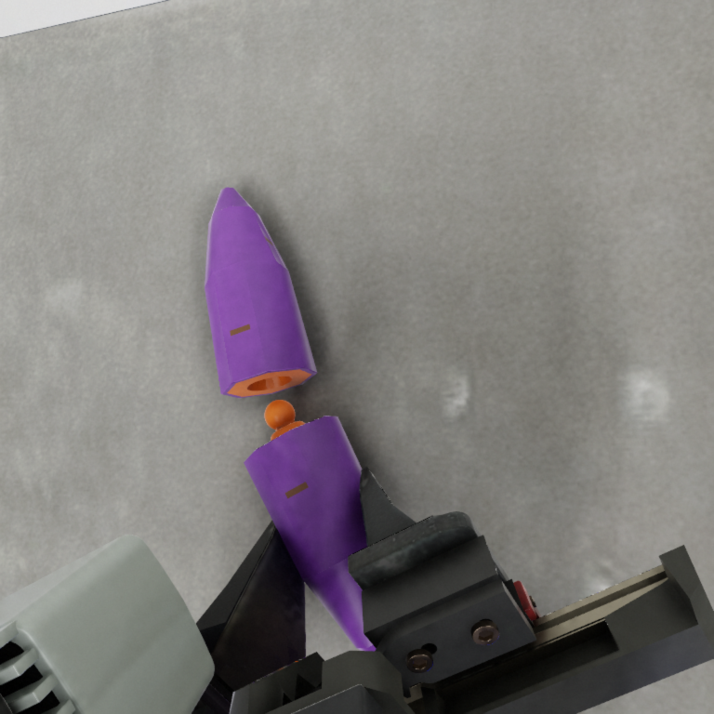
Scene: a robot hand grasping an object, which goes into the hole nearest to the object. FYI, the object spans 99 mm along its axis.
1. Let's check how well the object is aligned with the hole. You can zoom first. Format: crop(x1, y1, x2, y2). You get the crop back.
crop(150, 310, 330, 490)
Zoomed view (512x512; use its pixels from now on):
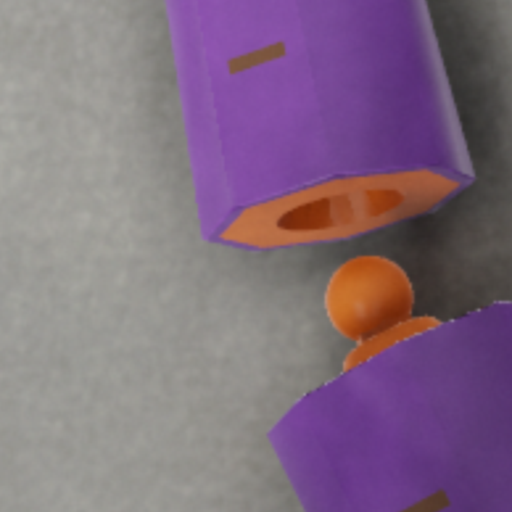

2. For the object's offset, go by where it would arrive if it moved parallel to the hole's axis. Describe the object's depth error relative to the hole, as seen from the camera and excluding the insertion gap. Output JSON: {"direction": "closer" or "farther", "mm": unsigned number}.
{"direction": "closer", "mm": 7.3}

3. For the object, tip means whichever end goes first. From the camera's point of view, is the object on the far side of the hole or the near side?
The near side

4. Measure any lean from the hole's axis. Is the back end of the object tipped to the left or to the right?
right

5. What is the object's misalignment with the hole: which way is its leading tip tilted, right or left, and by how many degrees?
Left, 13 degrees

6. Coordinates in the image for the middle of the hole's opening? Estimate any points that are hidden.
(341, 209)

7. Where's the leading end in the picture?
(351, 261)

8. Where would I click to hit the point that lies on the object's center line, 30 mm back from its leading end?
(454, 475)

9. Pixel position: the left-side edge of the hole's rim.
(278, 223)

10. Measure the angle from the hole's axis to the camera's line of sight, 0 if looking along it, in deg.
77°

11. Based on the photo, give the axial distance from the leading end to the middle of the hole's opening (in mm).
8.6 mm

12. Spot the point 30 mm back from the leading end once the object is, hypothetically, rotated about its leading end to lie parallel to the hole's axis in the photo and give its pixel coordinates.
(403, 495)

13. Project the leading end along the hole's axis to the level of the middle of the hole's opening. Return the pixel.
(336, 197)
